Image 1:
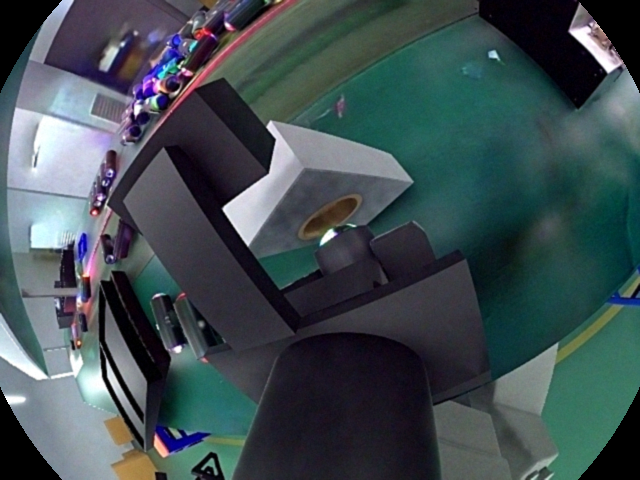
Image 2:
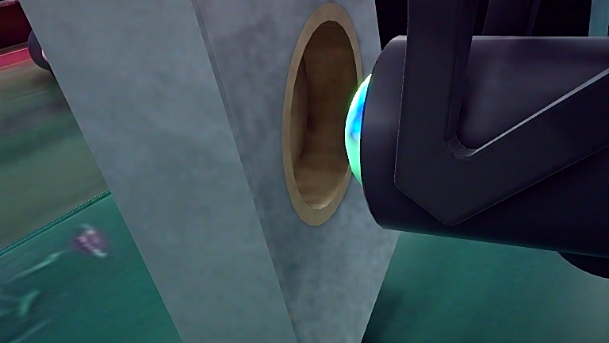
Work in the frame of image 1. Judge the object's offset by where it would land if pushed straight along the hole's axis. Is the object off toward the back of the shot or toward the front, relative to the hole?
Toward the back
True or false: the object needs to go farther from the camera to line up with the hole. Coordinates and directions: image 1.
False
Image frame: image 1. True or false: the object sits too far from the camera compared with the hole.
True
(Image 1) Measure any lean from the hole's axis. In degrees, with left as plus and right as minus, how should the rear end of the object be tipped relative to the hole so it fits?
-4°
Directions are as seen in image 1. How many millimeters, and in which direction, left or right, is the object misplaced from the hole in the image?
2 mm, left
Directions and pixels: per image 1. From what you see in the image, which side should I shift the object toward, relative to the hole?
The right
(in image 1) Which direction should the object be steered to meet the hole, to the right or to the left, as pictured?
It should be steered to the right.
